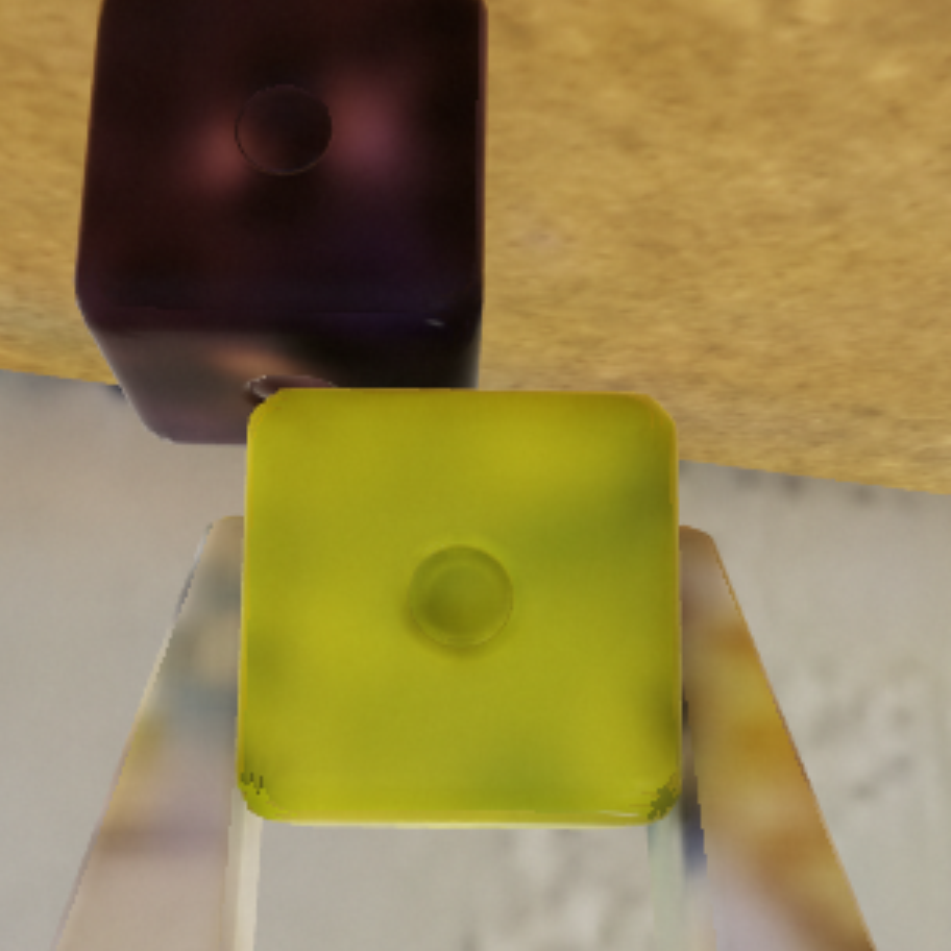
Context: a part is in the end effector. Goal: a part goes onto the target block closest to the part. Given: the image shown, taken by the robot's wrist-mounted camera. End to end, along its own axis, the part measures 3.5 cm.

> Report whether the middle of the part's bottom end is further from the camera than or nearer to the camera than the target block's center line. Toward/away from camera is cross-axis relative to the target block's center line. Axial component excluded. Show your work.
Leading end at [460, 439], target block at [293, 395]
Gap along the axis ≈ 5.4 mm
Pushed straight on, it lands at [462, 384]
Its miss has a component of 18.1 px nearer to the camera
Scale that way ≈ 3.93 px/mm
Offset = 18.1 / 3.93 = 4.6 mm
Answer: nearer
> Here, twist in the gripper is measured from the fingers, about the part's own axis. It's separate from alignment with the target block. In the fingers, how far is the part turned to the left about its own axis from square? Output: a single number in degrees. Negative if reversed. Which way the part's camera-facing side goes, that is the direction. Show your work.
Across its leading end, its midline runs from [274, 436] to [647, 441]
Square in the fingers, that would run from [273, 434] to [645, 443]
So it's rolled about 3° to the left
Answer: +3
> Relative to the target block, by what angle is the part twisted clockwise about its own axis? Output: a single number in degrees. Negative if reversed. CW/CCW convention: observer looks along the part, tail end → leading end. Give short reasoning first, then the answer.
Across its leading end, its midline runs from [274, 436] to [647, 441]
Matched to the target block, that would run from [274, 436] to [647, 441]
So it's rolled about 0°
Answer: 0
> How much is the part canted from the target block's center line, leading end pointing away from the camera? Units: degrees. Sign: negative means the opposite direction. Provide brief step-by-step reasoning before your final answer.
Leading end at [460, 439]
30 mm back along its center line: [457, 764]
If it were straight, that would be at [454, 762]
The difference has a component of 3.5 px further from the camera
At about 1.62 px/mm, that's 3.5 / 1.62 = 2.2 mm
Its tail end leans asin(2.2 / 30) = 4° that way, so its leading end points nearer to the camera
Answer: -4
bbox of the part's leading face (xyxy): [250, 378, 675, 486]
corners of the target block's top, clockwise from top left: [72, 316], [474, 325], [468, 457], [150, 450]
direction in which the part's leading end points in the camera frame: [0.01, -0.99, 0.17]
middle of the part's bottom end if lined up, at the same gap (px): [290, 448]
